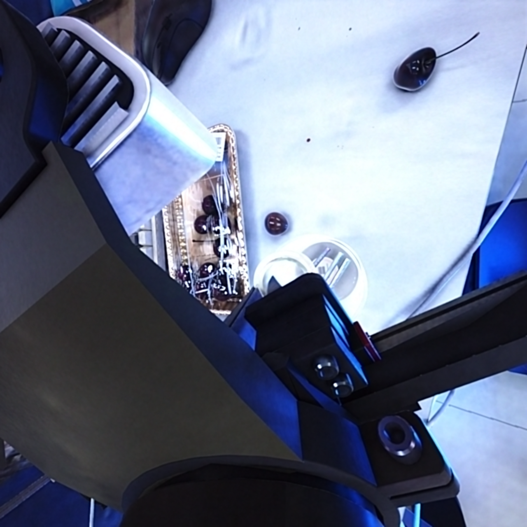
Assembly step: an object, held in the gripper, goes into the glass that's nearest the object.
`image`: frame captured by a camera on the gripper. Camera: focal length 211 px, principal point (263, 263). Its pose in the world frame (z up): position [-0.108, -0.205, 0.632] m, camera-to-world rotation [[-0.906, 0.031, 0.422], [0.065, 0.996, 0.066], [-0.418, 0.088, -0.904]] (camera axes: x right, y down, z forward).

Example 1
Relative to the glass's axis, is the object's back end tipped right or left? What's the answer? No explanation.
right

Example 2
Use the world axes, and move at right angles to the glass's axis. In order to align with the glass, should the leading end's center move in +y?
yes

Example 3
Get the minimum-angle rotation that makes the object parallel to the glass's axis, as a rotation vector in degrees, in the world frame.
[2, 11, 0]

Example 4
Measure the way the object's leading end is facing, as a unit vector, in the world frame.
[0.18, -0.03, -0.98]

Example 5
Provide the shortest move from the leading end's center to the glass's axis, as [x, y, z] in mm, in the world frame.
[-11.4, 8.1, 0.0]

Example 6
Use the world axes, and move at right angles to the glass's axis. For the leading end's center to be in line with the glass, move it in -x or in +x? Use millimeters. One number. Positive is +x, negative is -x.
-11

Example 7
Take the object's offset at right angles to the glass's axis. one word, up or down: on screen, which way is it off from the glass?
up

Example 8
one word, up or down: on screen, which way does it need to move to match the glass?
down

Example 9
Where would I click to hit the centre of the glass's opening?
(309, 285)

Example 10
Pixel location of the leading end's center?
(287, 278)

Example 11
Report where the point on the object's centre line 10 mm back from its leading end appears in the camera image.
(285, 281)

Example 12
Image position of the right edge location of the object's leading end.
(317, 279)

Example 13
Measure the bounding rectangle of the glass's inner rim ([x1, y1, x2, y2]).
[265, 237, 362, 332]

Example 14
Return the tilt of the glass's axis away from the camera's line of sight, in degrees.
17

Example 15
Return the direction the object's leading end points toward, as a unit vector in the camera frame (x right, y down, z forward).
[0.24, -0.12, 0.96]

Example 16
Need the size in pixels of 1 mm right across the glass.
1.3

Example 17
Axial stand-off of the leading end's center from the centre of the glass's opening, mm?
Unclear at this size: about 13 to 30 mm. A closer look would settle it.

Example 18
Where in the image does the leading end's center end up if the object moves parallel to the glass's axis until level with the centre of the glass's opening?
(294, 275)

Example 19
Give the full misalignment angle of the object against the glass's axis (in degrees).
11
